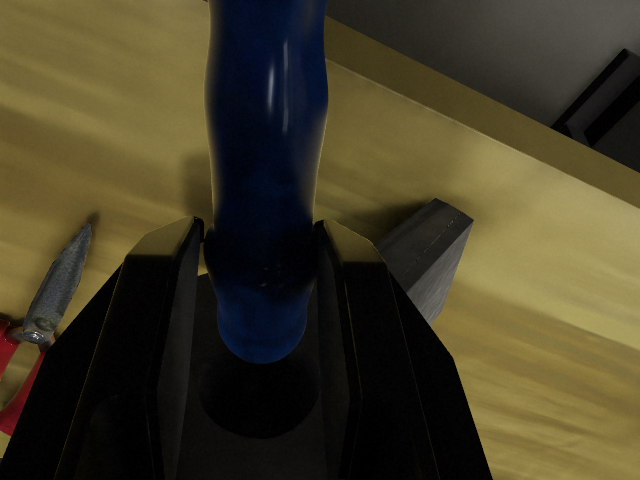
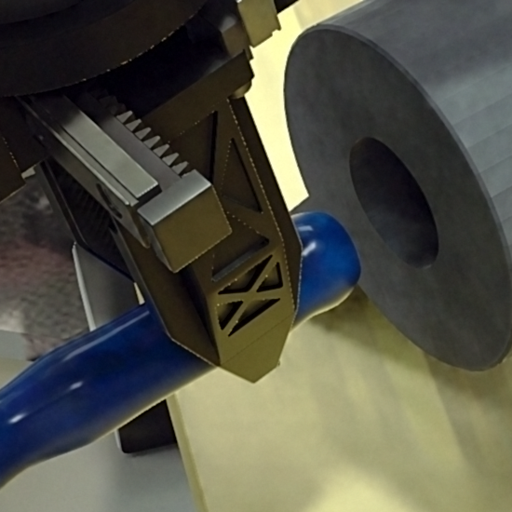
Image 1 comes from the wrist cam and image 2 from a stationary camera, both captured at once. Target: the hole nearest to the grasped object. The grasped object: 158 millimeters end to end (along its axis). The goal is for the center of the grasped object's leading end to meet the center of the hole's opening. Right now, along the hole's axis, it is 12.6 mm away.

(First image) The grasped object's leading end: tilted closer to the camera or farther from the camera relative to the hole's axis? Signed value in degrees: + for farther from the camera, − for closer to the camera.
-1
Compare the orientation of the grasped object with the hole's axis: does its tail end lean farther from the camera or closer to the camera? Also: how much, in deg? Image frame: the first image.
1° farther
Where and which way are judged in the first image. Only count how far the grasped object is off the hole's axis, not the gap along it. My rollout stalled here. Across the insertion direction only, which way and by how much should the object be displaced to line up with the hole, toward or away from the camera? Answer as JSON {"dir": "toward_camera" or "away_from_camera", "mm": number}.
{"dir": "toward_camera", "mm": 3.4}
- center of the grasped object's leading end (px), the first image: (261, 337)
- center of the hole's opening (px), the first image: (259, 381)
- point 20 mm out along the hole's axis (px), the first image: (260, 329)
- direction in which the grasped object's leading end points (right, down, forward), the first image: [-0.08, 0.71, 0.70]
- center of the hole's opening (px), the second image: (393, 203)
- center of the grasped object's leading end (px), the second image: (340, 245)
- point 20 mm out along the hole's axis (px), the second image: (307, 250)
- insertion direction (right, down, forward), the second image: [0.78, -0.47, 0.41]
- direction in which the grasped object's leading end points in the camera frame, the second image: [0.78, -0.48, 0.40]
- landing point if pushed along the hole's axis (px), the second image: (393, 215)
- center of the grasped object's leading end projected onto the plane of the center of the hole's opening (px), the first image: (261, 369)
